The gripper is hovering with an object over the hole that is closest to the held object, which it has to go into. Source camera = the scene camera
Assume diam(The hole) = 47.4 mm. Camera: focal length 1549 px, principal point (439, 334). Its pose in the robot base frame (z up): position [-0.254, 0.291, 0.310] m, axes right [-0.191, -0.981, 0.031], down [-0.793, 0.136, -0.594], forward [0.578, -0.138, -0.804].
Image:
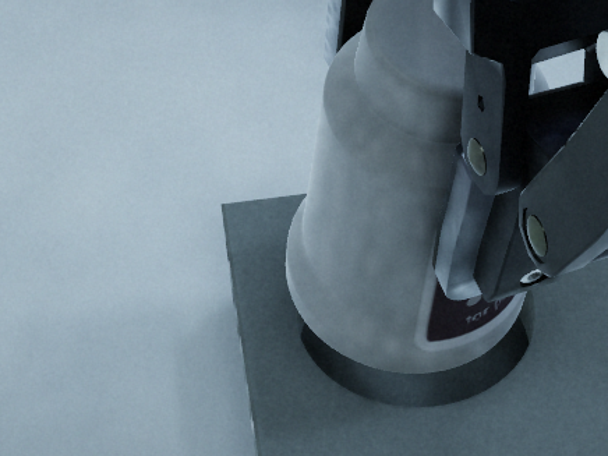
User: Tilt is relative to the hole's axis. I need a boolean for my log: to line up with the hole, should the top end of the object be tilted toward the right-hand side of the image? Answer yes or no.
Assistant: no
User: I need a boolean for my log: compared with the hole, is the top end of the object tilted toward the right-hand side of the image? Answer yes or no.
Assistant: yes
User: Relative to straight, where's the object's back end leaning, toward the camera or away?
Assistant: It's leaning toward the camera.
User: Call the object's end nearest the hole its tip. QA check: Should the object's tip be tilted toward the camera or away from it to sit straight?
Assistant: The tip should be tilted 5° toward the camera.
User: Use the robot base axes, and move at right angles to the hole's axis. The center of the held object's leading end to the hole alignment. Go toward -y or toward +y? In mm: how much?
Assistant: -y, 2.3 mm
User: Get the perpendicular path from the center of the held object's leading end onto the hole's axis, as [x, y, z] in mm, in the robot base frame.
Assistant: [1.0, -2.3, 0.0]
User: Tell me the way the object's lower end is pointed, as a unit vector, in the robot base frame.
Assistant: [0.11, 0.07, -0.99]
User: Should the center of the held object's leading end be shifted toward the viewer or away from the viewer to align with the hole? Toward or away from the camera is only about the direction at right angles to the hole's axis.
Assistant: away
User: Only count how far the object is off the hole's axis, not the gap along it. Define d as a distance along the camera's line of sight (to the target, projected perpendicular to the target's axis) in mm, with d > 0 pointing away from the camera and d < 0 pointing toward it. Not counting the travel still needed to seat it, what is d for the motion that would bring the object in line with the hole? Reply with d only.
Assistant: 1.4
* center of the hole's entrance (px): (415, 308)
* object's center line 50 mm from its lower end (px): (437, 106)
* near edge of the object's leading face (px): (402, 377)
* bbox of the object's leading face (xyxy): [285, 176, 524, 376]
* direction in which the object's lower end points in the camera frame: [-0.12, 0.51, 0.85]
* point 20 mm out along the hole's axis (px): (417, 244)
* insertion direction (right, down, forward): [-0.03, 0.59, 0.80]
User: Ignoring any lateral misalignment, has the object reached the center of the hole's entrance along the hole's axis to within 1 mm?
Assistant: no
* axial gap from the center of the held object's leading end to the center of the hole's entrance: 13.0 mm
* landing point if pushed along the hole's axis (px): (405, 314)
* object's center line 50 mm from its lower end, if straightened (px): (410, 83)
